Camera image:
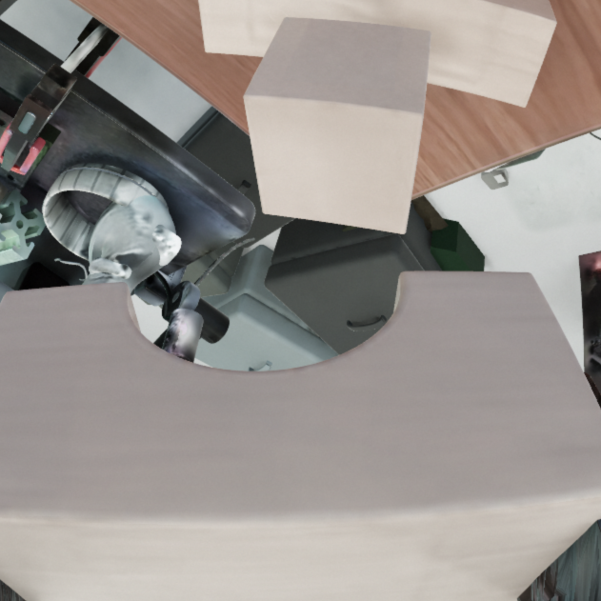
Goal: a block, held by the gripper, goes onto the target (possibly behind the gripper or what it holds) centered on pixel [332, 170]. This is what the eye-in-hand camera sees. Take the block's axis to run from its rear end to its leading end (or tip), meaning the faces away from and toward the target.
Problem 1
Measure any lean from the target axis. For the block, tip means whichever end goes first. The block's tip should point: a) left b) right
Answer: b
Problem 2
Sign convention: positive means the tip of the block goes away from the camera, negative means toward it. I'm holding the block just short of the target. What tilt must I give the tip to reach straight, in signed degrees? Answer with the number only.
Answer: -20
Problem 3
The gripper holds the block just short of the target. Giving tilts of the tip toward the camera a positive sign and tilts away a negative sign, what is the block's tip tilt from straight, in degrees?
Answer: -20°
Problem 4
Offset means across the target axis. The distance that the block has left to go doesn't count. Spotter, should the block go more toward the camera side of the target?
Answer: No
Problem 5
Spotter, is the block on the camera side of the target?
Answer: Yes
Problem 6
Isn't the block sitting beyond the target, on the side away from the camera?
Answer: No
